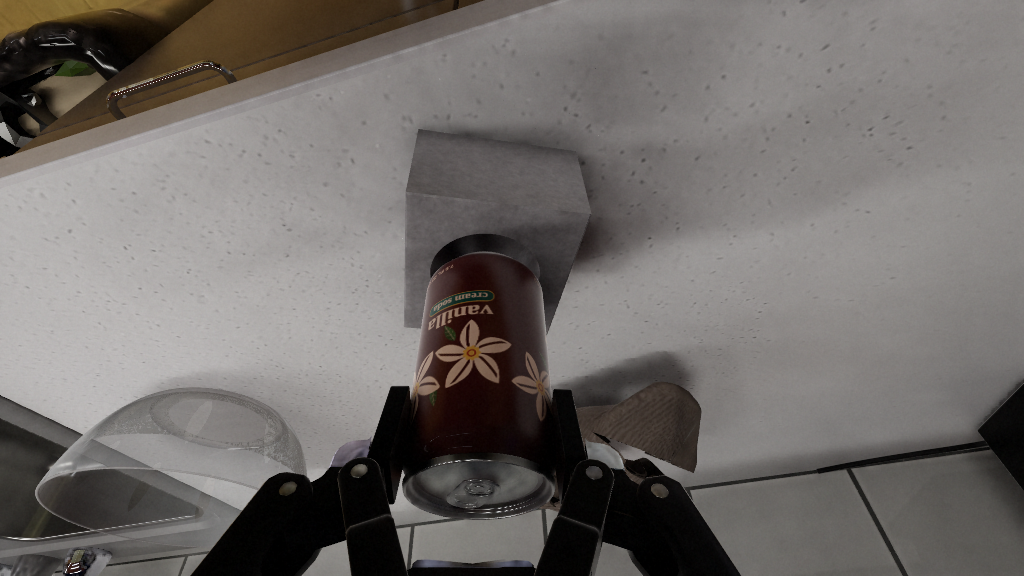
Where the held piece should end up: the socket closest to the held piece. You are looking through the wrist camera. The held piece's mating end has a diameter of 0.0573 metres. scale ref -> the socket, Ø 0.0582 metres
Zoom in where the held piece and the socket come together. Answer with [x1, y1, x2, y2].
[270, 100, 730, 560]
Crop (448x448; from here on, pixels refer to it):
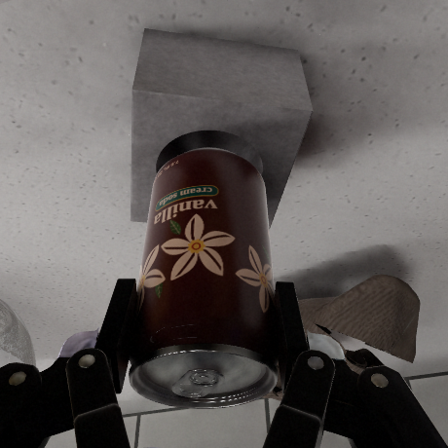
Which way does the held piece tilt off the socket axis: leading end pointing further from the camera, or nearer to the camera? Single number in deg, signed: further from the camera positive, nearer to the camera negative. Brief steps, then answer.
If it were straight, the held piece would be seen about 46° from end-on
It's seen about 45° from end-on
Its back end leans 46 - 45 = 1° nearer to the camera, so its leading end points further from the camera
Final answer: 1
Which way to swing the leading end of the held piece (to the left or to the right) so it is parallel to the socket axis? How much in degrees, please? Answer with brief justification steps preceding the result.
Leading end at (209, 180)
50 mm back along its center line: (207, 259)
If it were straight, that would be at (209, 260)
The difference has a component of 2.4 px to the left
At about 2.24 px/mm, that's 2.4 / 2.24 = 1.1 mm
Its back end leans asin(1.1 / 50) = 1° that way, so its leading end points to the right
Final answer: left, 1°
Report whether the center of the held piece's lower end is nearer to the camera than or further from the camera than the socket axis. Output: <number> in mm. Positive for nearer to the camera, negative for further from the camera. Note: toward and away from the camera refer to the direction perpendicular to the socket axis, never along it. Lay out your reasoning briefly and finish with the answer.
Leading end at (209, 180), socket at (209, 171)
Gap along the axis ≈ 11.2 mm
Pushed straight in, it lands at (209, 165)
Its miss has a component of 5.8 px nearer to the camera
Scale that way ≈ 1.31 px/mm
Offset = 5.8 / 1.31 = 4.4 mm
Final answer: 4.4
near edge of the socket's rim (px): (209, 130)
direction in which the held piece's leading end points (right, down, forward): [-0.02, -0.71, 0.70]
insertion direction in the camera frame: [-0.04, -0.73, 0.69]
